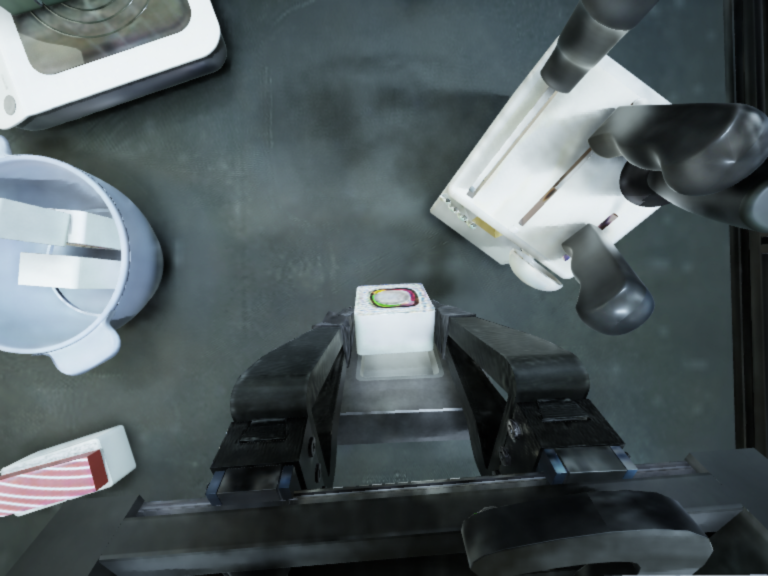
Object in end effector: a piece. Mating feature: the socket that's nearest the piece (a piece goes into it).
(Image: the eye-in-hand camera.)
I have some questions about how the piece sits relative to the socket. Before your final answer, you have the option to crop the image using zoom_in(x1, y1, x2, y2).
zoom_in(340, 280, 490, 430)
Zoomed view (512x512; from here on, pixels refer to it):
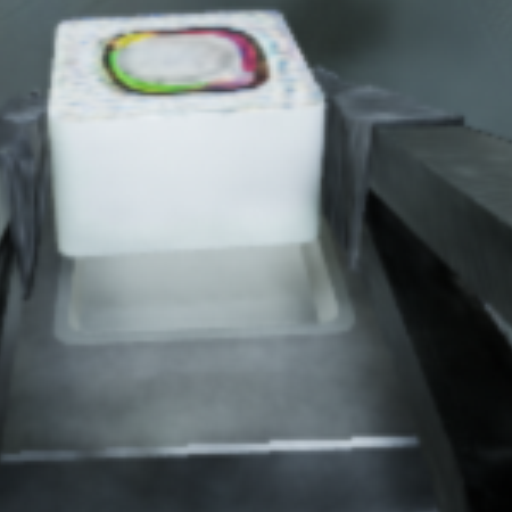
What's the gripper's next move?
Twist the piece 2 degrees clockwise, as seen from its tail end. Move the piece 2.6 mm right and 1.6 mm closer to the camera. Then push it straight in.
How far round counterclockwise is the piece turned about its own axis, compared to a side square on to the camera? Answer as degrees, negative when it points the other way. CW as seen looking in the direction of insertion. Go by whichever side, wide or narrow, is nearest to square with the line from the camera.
+5
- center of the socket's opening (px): (196, 243)
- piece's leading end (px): (179, 182)
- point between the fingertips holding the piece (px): (176, 107)
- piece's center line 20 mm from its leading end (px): (178, 68)
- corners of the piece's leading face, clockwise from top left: (62, 131), (275, 120), (324, 245), (57, 261)
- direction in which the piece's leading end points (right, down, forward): [0.02, 0.92, 0.39]
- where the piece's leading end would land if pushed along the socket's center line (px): (180, 237)
